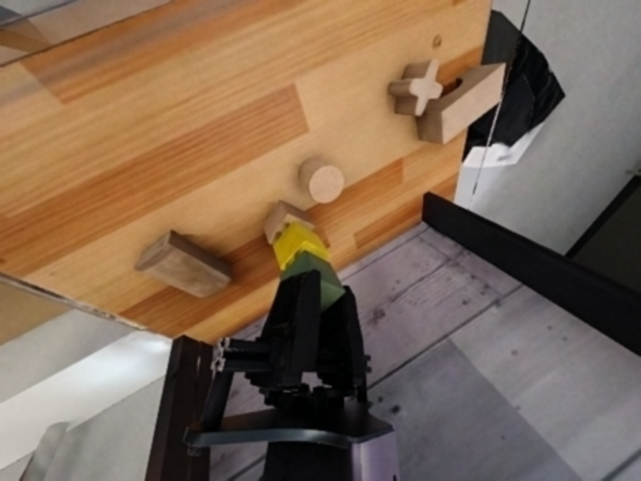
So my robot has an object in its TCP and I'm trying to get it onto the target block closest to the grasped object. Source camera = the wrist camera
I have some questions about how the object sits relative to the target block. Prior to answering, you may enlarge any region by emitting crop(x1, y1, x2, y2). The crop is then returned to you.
crop(240, 180, 370, 310)
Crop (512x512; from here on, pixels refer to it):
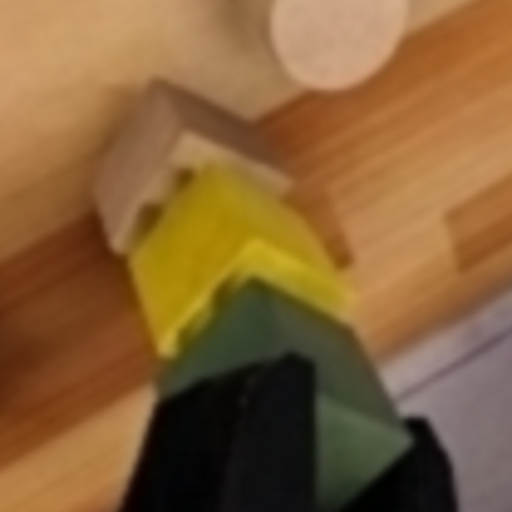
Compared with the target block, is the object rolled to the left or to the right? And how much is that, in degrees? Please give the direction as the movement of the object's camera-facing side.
0.8 degrees right
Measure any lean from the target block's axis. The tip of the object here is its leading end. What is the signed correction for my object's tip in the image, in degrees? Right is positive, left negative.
-4.7°
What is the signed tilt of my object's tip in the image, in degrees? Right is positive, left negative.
4.7°
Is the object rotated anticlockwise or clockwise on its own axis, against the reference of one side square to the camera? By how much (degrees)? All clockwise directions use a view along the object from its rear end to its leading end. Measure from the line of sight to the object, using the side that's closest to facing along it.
34.0 degrees anticlockwise
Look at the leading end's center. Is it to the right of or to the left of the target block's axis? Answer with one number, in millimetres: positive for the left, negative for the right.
3.3
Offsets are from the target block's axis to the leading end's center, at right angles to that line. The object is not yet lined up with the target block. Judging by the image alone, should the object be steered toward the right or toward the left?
Toward the right
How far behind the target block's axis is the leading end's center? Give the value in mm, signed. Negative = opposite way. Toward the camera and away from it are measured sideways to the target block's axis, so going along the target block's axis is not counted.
1.9
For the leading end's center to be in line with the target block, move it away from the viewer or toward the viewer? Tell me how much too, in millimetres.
1.9 mm toward
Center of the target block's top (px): (261, 325)
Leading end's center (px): (255, 353)
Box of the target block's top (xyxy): [155, 238, 358, 398]
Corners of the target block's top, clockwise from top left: (254, 238), (358, 295), (267, 398), (155, 357)
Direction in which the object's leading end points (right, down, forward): [-0.31, -0.58, 0.76]
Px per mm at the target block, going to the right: 5.5
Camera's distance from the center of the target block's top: 13.9 cm
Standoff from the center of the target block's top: 3.7 mm
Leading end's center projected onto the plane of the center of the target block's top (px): (249, 340)
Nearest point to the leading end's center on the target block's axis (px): (268, 338)
